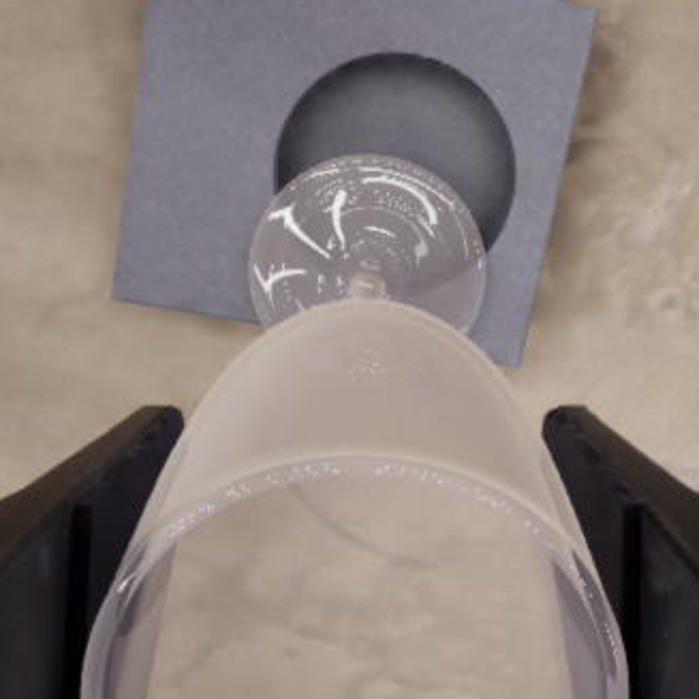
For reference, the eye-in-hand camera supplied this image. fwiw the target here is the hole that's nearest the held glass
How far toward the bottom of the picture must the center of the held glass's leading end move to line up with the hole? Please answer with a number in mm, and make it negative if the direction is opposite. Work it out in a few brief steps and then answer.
Leading end at (368, 272), hole at (395, 177)
Gap along the axis ≈ 2.7 mm
Pushed straight in, it lands at (367, 270)
Its miss has a component of 92.7 px toward the bottom of the picture
Scale that way ≈ 3.33 px/mm
Offset = 92.7 / 3.33 = 27.8 mm
=> -27.8
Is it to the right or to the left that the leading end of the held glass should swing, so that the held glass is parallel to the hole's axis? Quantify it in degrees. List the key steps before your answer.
Leading end at (368, 272)
50 mm back along its center line: (366, 313)
If it were straight, that would be at (371, 314)
The difference has a component of 5.3 px to the left
At about 3.99 px/mm, that's 5.3 / 3.99 = 1.3 mm
Its rear end leans asin(1.3 / 50) = 1° that way, so its leading end points to the right
=> Left, 1°
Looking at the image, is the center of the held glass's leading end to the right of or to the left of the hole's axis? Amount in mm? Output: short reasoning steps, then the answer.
Leading end at (368, 272), hole at (395, 177)
Gap along the axis ≈ 2.7 mm
Pushed straight in, it lands at (367, 270)
Its miss has a component of 27.7 px to the left
Scale that way ≈ 3.36 px/mm
Offset = 27.7 / 3.36 = 8.2 mm
=> Left, 8.2 mm
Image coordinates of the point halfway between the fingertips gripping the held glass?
(363, 391)
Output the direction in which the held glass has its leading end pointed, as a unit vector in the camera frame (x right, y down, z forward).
[-0.02, -0.24, 0.97]
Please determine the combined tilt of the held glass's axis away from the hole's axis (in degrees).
2°
